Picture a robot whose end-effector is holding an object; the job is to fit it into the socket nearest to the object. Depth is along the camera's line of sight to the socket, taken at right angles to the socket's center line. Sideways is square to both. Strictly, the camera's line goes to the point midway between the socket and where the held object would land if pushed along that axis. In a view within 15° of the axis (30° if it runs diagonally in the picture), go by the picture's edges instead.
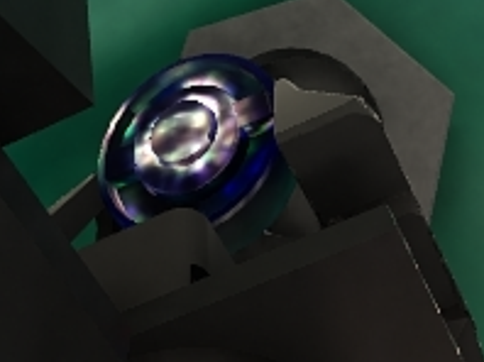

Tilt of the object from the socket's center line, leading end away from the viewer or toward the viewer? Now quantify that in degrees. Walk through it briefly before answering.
Leading end at [210, 164]
20 mm back along its center line: [184, 133]
If it were straight, that would be at [191, 156]
The difference has a component of 18.4 px away from the viewer
At about 3.01 px/mm, that's 18.4 / 3.01 = 6.1 mm
Its back end leans asin(6.1 / 20) = 18° that way, so its leading end points toward the viewer
Answer: 18° toward
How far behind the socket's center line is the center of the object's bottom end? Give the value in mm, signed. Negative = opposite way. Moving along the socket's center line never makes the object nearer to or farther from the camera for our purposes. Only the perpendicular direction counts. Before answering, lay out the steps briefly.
Leading end at [210, 164], socket at [289, 137]
Gap along the axis ≈ 24.5 mm
Pushed straight in, it lands at [231, 171]
Its miss has a component of 36.8 px away from the viewer
Scale that way ≈ 2.67 px/mm
Offset = 36.8 / 2.67 = 13.8 mm
Answer: 13.8
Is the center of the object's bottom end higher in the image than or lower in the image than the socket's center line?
lower
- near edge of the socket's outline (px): [377, 183]
